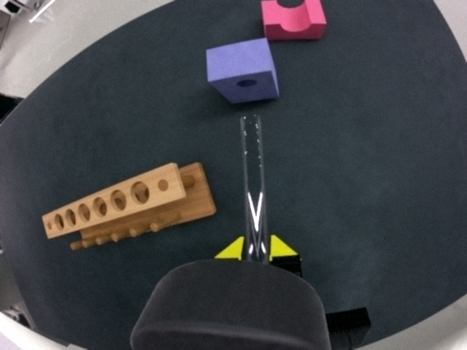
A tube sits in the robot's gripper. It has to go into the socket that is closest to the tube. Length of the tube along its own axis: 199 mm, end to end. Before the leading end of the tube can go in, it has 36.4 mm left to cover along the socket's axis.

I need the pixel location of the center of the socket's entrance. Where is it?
[246, 83]
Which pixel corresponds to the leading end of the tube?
[250, 118]
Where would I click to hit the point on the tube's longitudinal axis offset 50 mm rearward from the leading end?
[253, 168]
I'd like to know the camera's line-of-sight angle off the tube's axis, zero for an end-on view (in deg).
64°
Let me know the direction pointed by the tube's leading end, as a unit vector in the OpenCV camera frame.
[-0.04, -0.98, 0.21]
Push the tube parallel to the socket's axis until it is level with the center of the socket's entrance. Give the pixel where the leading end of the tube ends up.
[247, 84]
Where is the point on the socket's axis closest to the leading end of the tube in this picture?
[250, 118]
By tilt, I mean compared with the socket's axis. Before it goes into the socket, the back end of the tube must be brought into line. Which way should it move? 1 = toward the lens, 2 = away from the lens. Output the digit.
2
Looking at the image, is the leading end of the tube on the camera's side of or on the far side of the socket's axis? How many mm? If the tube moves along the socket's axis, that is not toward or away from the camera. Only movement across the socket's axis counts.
Unclear from this view: probably between 1.0 mm to the far side and 13.0 mm to the far side. I'd look again from closer, or from another side.
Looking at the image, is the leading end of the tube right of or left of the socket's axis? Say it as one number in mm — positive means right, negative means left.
0.3
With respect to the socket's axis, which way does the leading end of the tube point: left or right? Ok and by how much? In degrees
Right, 1°
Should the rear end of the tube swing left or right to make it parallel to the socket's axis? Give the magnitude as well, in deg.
Right, 1°
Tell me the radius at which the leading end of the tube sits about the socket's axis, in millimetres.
2.6 mm
